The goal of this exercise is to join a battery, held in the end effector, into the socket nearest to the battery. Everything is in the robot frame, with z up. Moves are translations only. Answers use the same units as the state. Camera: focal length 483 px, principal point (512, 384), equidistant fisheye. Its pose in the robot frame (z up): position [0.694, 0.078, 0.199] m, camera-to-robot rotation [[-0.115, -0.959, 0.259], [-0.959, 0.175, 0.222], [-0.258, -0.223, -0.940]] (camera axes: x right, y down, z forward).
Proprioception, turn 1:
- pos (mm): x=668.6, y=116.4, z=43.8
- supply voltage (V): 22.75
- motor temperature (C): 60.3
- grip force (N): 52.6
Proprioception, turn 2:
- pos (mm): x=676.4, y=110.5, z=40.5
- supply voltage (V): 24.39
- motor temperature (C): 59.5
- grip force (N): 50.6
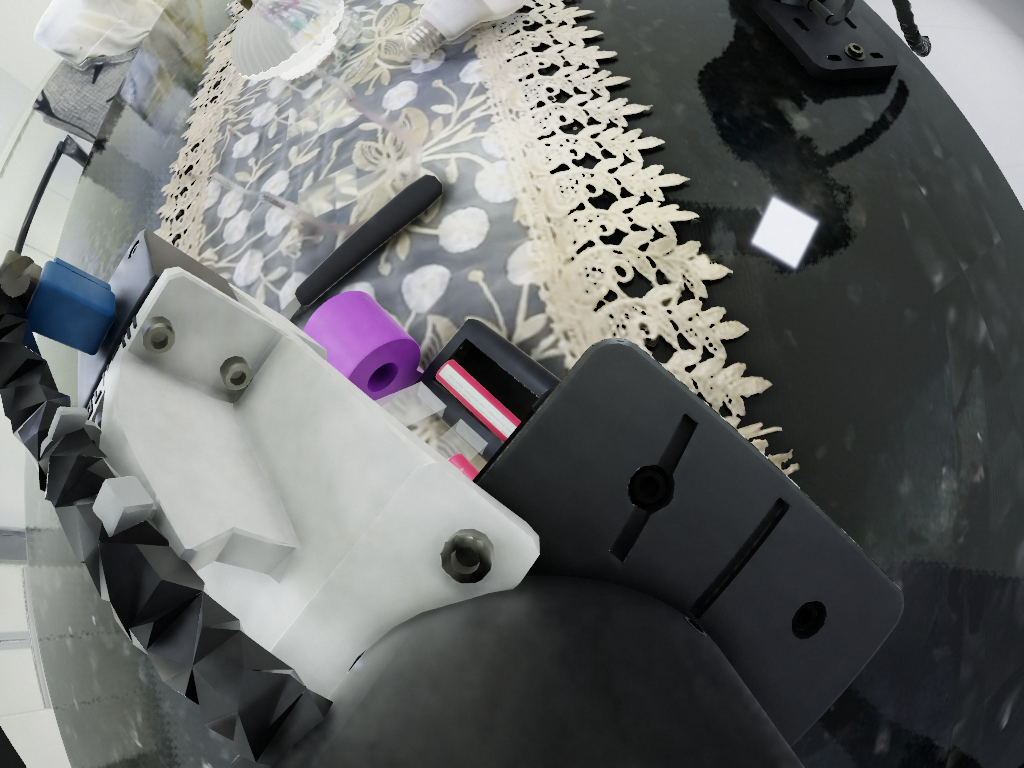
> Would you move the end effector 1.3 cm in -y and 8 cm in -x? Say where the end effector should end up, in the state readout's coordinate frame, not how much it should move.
x=596.4, y=97.5, z=40.5
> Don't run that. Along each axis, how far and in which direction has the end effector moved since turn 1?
x=7.8, y=-5.9, z=-3.3
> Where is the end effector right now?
x=676.4, y=110.5, z=40.5
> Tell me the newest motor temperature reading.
59.5 C
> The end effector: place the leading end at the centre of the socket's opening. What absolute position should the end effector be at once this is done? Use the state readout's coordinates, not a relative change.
x=713.9, y=138.8, z=32.7
